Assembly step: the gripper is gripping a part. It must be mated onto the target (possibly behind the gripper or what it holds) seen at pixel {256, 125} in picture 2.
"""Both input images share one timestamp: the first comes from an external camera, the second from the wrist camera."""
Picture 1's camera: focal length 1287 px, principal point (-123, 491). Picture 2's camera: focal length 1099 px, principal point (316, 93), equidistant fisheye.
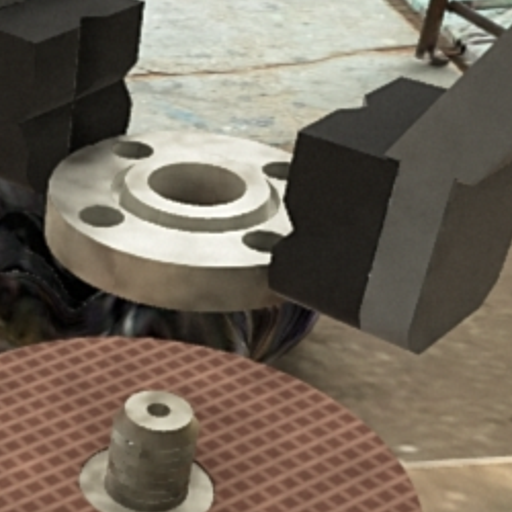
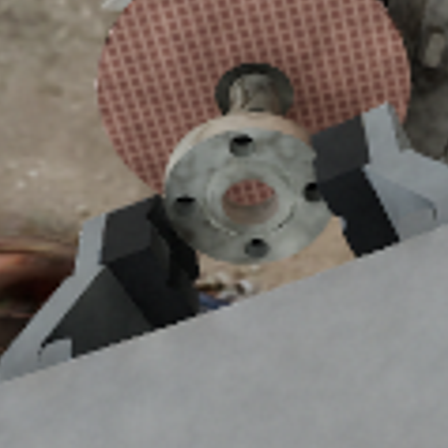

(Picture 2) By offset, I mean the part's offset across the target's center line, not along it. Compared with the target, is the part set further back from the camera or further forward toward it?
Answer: Further forward
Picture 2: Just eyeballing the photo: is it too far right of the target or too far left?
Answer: It's too far left.
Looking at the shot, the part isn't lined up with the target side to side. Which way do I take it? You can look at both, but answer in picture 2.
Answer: Right
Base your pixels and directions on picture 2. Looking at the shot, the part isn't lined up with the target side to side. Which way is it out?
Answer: Left
